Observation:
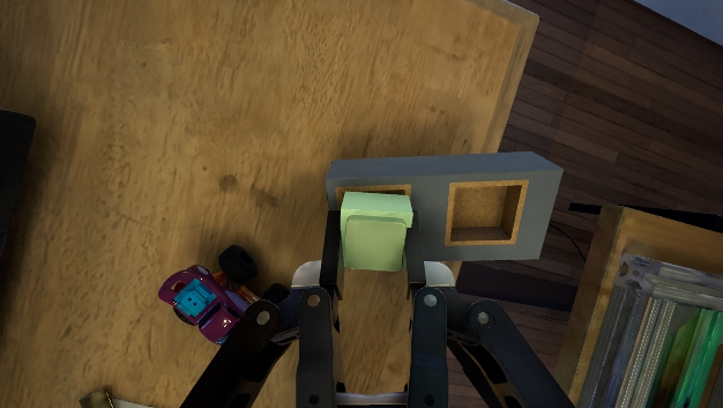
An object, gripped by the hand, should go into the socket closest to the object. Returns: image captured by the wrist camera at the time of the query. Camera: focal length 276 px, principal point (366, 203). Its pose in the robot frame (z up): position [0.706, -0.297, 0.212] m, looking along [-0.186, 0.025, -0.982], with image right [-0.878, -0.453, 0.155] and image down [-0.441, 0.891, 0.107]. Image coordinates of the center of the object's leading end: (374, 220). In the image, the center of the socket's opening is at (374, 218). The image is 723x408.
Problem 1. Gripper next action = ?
Twist the object 6 deg anticlockwise, as seen from its back end. Then guide it straight in.
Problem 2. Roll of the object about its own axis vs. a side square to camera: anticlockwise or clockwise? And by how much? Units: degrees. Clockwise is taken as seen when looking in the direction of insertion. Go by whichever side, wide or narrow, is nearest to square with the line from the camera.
clockwise, 3 deg
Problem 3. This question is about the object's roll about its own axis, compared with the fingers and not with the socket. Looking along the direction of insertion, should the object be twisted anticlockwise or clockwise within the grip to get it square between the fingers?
anticlockwise
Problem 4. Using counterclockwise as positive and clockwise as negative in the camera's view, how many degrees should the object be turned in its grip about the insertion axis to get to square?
+6°
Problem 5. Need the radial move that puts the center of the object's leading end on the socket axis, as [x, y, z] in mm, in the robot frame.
[0.1, 0.3, -0.1]
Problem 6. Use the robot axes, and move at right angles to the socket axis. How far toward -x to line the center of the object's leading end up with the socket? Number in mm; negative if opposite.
-0.1
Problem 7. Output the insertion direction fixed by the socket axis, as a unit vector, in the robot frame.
[0.00, -0.39, -0.92]
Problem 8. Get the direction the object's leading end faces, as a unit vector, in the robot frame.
[0.00, -0.39, -0.92]
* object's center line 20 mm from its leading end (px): (374, 242)
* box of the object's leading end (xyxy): [343, 191, 409, 247]
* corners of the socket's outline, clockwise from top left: (341, 191), (405, 189), (404, 242), (346, 244)
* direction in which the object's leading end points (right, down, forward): [0.04, -0.44, 0.90]
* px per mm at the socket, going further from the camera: 1.6
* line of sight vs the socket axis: 30 deg
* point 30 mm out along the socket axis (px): (373, 252)
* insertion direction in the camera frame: [0.03, -0.45, 0.89]
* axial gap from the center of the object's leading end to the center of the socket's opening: 2.8 mm
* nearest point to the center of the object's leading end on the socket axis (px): (374, 221)
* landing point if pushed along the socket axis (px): (374, 218)
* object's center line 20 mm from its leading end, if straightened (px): (374, 242)
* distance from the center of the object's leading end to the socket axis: 0.3 mm
